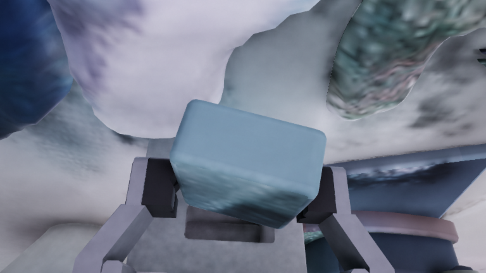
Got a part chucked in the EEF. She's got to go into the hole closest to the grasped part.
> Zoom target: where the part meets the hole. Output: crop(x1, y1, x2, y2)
crop(80, 3, 350, 273)
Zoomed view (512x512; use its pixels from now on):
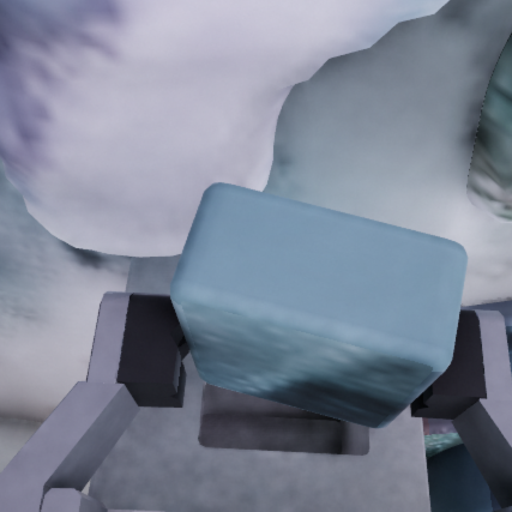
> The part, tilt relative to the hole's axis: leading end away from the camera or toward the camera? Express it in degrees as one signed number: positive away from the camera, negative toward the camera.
11
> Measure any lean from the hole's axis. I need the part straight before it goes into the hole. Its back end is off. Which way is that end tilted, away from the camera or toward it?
Toward the camera.
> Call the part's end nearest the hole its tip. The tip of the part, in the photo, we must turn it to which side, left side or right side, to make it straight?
left
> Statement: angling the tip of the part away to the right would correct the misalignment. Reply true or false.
false
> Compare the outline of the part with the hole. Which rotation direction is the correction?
Counterclockwise
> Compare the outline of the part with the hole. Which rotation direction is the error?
Clockwise
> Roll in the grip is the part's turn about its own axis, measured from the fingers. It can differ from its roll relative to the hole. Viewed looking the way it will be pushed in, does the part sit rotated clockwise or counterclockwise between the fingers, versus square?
clockwise
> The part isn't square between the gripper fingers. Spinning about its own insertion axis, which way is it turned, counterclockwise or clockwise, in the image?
clockwise
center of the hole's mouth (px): (285, 411)
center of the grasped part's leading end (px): (301, 365)
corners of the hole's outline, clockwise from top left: (204, 367), (366, 378), (370, 456), (196, 447)
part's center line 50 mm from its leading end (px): (315, 291)
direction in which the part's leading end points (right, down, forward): [-0.06, 0.41, 0.91]
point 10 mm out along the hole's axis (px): (290, 398)
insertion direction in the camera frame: [-0.16, 0.55, 0.82]
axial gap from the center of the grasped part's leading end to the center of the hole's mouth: 32.4 mm
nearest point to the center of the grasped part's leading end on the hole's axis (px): (303, 364)
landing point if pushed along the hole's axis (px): (284, 411)
